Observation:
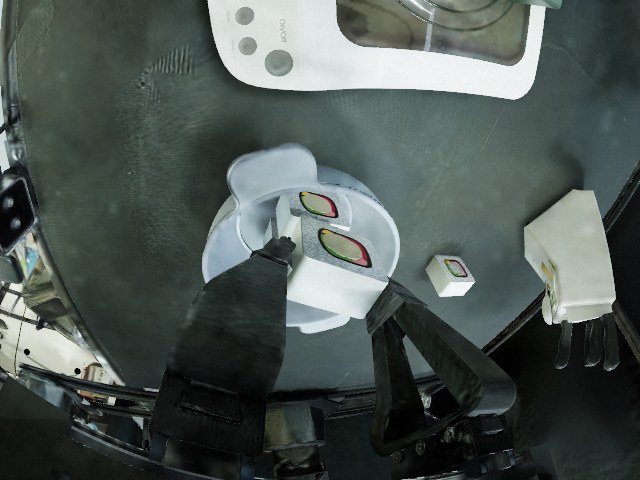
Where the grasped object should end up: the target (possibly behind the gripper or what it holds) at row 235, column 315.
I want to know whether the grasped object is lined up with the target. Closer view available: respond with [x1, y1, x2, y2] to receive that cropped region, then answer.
[240, 170, 460, 390]
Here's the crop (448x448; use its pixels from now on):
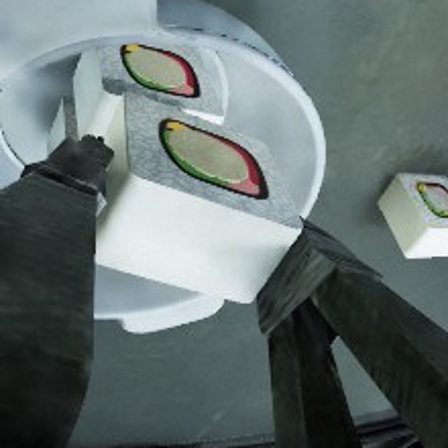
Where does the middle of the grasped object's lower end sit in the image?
(157, 152)
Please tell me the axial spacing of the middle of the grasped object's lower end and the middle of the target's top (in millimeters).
7.2 mm
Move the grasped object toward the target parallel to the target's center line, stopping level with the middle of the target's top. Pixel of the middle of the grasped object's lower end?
(153, 134)
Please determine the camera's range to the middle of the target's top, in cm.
16.4 cm
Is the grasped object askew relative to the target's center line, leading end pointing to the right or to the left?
right
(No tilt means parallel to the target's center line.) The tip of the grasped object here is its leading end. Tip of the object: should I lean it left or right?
Left.
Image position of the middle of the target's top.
(153, 134)
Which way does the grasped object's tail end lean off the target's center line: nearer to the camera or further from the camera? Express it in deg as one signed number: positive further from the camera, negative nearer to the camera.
-15
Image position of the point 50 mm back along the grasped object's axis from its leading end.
(176, 274)
